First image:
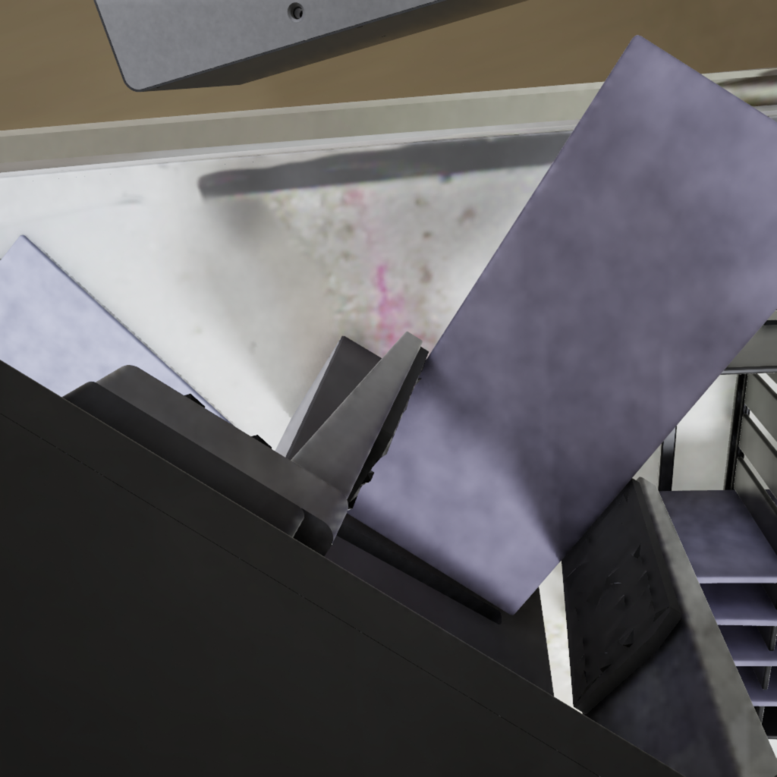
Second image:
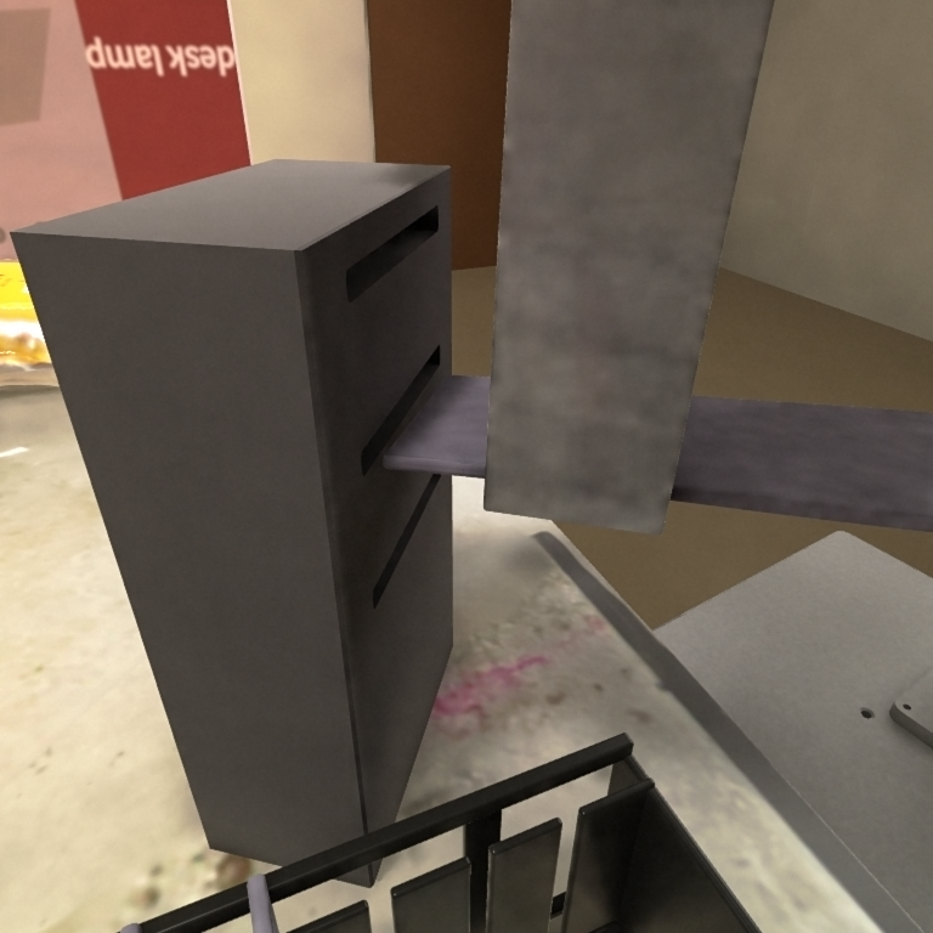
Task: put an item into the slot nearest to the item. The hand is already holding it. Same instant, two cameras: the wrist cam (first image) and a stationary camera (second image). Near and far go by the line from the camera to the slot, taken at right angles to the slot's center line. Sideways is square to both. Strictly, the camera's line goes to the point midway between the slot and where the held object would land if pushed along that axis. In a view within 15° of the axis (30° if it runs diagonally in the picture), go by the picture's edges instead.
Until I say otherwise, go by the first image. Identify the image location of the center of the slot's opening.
(410,568)
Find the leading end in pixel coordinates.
(423,558)
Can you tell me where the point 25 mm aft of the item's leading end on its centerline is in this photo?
(484,477)
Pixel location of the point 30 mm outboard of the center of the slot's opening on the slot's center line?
(486,472)
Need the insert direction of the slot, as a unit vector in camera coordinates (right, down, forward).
[-0.51, 0.76, 0.40]
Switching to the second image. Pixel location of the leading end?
(419,414)
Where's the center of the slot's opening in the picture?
(407,401)
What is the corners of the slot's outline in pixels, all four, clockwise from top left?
(440,343), (440,364), (362,479), (360,452)
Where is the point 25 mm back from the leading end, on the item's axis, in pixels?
(554,427)
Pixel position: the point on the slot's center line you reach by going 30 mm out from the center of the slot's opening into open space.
(567,418)
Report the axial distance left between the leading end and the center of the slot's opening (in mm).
2.9
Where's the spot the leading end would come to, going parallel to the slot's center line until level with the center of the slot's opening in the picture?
(404,412)
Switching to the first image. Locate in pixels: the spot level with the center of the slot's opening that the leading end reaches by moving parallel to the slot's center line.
(416,567)
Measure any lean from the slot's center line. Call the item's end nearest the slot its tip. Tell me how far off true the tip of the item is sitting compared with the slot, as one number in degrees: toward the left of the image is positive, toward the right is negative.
-2°
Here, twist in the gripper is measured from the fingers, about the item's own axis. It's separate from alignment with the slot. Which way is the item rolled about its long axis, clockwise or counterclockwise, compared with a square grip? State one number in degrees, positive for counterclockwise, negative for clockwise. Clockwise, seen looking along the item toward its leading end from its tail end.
-1
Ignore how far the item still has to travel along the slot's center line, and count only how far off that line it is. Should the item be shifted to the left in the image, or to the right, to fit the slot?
It should be shifted to the left.
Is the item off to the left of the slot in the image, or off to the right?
It's off to the right.
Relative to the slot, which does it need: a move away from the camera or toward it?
toward
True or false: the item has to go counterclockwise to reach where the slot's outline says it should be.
True.
